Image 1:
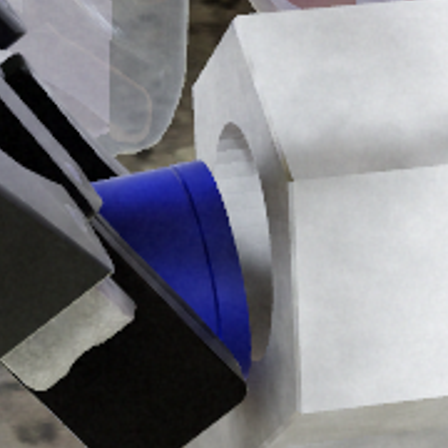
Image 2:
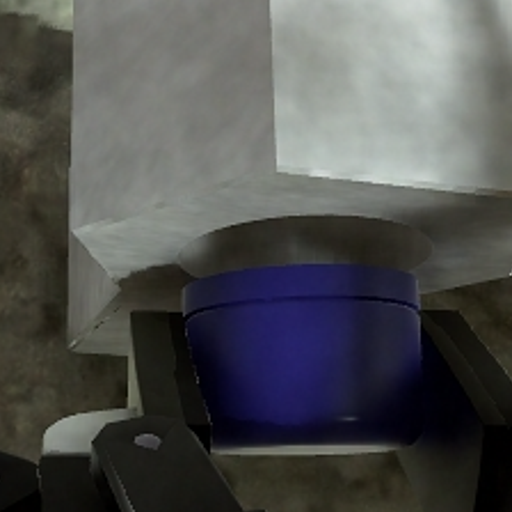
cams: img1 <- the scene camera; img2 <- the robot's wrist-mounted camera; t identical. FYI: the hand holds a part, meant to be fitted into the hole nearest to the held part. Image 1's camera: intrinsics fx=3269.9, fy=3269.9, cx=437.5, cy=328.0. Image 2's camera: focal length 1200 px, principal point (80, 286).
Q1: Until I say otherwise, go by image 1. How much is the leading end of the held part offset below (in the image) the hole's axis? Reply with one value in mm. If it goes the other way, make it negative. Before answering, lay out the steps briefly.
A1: Leading end at (220, 270), hole at (242, 241)
Gap along the axis ≈ 3.1 mm
Pushed straight in, it lands at (241, 268)
Its miss has a component of 26.4 px toward the bottom of the picture
Scale that way ≈ 7.17 px/mm
Offset = 26.4 / 7.17 = 3.7 mm
Answer: 3.7

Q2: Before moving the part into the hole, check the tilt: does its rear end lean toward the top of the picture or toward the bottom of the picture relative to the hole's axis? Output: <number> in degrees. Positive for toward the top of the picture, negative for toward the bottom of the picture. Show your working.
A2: Leading end at (220, 270)
10 mm back along its center line: (150, 285)
If it were straight, that would be at (150, 278)
The difference has a component of 6.2 px toward the bottom of the picture
At about 7.2 px/mm, that's 6.2 / 7.2 = 0.9 mm
Its rear end leans asin(0.9 / 10) = 5° that way, so its leading end points toward the top of the picture
Answer: -5

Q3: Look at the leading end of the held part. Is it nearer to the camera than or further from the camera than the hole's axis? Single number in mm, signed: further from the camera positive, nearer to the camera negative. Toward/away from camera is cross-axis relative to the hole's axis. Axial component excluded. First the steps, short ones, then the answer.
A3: Image 1: leading end at (220, 270), hole at (242, 241)
Image 2: leading end at (298, 287), hole at (303, 256)
Let g be the gap along the axis, d the offset away from image 1's camera, and s the offset downward in image 1
s ≈ 3.7 mm
In image 1 it looks 3.5 mm out along the axis: 0.98 g + 0.22 d = 3.5
In image 2 it looks -0.9 mm across the axis (right is positive): -0.93 d + 0.37 s = -0.9
Solving: g = 3.0 mm, d = 2.4 mm
Answer: 2.4

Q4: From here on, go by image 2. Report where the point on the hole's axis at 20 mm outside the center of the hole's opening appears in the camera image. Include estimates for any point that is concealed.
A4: (309, 405)

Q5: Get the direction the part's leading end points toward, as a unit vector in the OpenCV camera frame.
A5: [-0.01, -0.98, 0.19]

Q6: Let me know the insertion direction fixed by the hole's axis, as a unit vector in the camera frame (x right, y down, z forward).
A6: [0.01, -0.96, 0.28]

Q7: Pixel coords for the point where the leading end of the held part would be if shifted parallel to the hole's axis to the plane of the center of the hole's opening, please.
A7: (297, 266)
